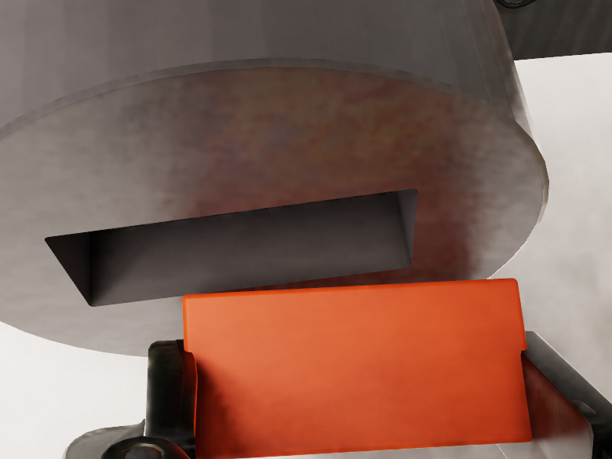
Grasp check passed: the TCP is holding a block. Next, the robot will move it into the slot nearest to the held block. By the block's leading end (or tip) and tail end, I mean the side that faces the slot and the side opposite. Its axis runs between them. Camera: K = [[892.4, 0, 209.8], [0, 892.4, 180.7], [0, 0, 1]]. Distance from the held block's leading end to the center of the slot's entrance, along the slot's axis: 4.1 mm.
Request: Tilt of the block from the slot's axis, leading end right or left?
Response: Right
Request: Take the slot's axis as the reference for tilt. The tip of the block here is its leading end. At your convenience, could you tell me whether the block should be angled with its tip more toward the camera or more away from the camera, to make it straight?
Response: Away
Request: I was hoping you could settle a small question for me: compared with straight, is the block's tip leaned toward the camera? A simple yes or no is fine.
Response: Yes
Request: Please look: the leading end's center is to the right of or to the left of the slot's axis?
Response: Right
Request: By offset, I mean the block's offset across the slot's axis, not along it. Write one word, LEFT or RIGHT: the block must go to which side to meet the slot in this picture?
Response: LEFT
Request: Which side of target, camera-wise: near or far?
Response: Far.
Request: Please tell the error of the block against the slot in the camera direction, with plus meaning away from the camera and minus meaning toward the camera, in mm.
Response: +14.4 mm
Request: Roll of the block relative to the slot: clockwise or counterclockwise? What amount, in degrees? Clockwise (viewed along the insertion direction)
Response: 9° clockwise
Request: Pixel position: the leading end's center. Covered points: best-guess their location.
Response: (338, 296)
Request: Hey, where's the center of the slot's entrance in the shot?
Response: (238, 253)
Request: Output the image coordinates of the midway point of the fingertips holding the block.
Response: (338, 371)
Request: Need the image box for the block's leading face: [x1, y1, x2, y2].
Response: [181, 276, 518, 313]
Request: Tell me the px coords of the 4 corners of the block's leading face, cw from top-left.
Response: (181, 293), (518, 276), (472, 298), (182, 313)
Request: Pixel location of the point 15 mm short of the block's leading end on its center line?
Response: (346, 377)
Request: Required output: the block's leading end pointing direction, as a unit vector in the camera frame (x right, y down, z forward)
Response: [-0.05, -0.96, 0.27]
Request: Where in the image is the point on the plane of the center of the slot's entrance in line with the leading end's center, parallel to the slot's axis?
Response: (335, 276)
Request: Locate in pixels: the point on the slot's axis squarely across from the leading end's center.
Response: (240, 274)
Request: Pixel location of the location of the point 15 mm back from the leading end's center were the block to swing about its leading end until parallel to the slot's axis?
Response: (350, 373)
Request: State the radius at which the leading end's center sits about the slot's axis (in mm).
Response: 22.5
